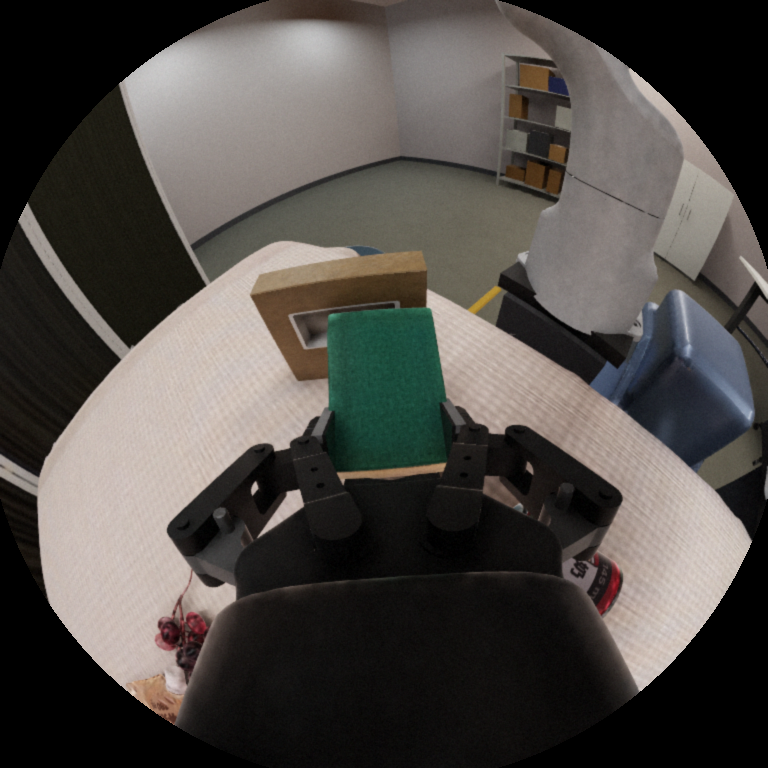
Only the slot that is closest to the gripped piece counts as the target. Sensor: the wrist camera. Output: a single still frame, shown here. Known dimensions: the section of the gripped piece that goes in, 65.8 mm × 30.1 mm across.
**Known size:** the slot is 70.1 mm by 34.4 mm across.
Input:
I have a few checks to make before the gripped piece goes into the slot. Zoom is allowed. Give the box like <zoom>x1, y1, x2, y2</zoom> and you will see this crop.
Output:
<zoom>200, 250, 470, 520</zoom>
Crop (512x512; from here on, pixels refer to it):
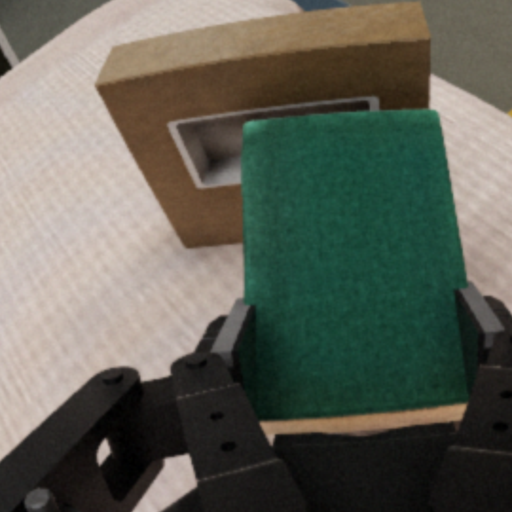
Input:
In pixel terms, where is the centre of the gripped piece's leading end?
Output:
(341, 137)
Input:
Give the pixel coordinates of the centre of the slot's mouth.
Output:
(278, 145)
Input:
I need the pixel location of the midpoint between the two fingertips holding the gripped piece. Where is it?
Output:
(356, 324)
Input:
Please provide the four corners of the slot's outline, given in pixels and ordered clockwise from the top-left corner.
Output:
(174, 124), (370, 99), (375, 167), (202, 185)
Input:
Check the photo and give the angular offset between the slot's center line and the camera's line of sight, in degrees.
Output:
44.2
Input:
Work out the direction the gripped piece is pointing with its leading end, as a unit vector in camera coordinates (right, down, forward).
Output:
[-0.07, -0.91, 0.41]
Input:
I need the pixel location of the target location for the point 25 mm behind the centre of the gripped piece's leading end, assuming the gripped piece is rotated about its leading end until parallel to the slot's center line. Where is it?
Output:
(344, 190)
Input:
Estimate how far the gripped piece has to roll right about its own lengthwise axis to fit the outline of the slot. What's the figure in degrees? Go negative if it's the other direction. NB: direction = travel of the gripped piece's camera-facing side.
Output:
-3.0
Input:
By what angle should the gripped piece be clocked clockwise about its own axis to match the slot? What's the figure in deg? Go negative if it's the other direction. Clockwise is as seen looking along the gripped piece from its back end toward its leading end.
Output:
-3.0
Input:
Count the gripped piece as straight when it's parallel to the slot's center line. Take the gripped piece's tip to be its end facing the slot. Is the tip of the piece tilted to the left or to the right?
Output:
The tip is tilted to the left.
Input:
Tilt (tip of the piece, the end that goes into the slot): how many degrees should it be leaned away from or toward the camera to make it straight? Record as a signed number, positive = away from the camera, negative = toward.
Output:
9.3°
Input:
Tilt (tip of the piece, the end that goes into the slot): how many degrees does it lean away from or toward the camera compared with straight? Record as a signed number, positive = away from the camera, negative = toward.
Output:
-9.3°
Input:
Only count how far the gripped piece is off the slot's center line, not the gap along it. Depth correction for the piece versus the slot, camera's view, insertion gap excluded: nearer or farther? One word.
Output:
farther
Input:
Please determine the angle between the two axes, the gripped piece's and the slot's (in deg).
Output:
9.6
